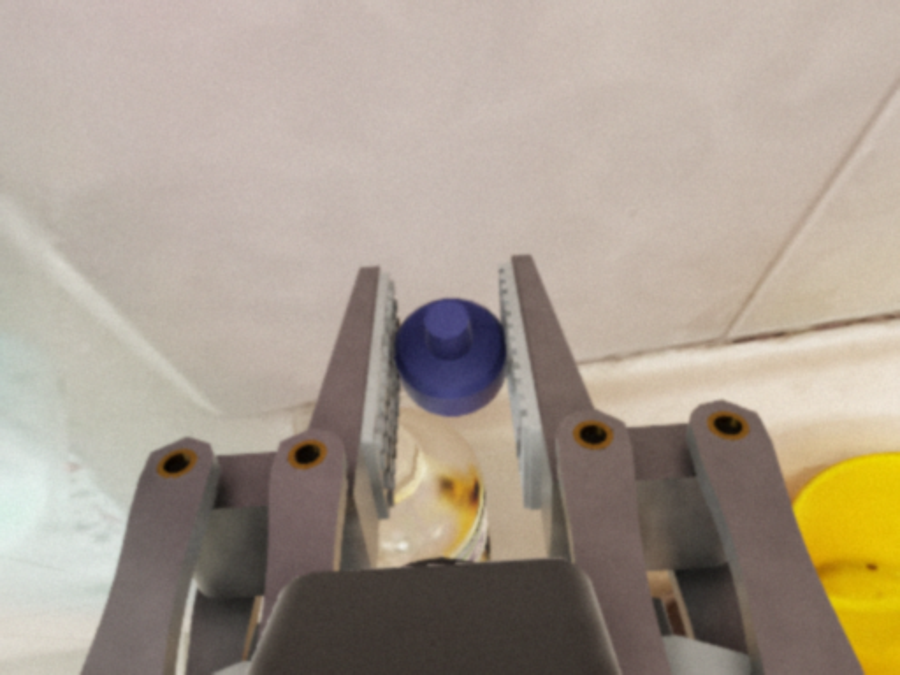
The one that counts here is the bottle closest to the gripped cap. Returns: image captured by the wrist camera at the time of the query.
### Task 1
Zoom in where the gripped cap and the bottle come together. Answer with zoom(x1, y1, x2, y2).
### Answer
zoom(180, 210, 590, 620)
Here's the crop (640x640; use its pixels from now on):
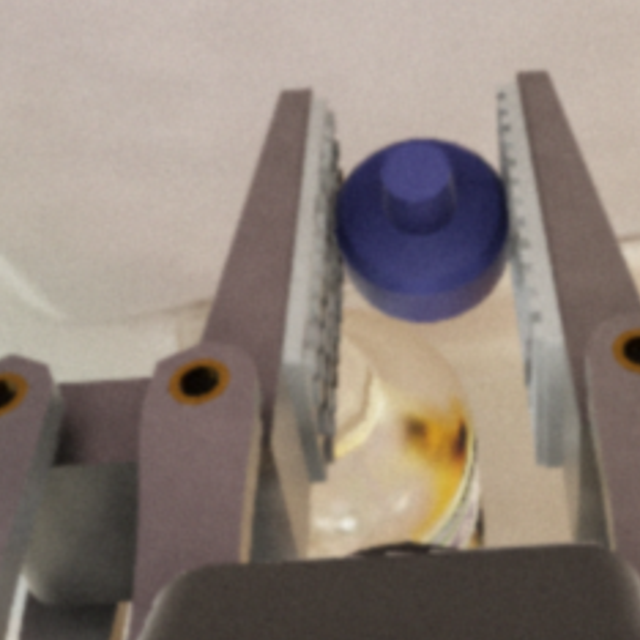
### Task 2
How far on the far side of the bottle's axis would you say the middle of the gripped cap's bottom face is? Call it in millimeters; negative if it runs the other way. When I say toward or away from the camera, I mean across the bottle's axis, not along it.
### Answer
4.7
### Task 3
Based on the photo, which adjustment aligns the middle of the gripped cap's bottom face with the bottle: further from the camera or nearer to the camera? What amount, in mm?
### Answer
Nearer, 4.7 mm
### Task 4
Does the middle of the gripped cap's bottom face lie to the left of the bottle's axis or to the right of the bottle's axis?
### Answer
Right
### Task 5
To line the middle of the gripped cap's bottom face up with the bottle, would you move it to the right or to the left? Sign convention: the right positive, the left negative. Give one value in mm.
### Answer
-24.1
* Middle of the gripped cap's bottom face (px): (425, 244)
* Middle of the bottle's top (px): (310, 381)
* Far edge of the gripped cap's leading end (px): (399, 175)
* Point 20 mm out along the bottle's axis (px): (289, 343)
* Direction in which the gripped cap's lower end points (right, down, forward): [0.06, 0.47, 0.88]
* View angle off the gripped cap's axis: 26°
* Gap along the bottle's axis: 27.6 mm
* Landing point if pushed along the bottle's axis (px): (436, 309)
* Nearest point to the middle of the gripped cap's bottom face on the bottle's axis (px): (279, 326)
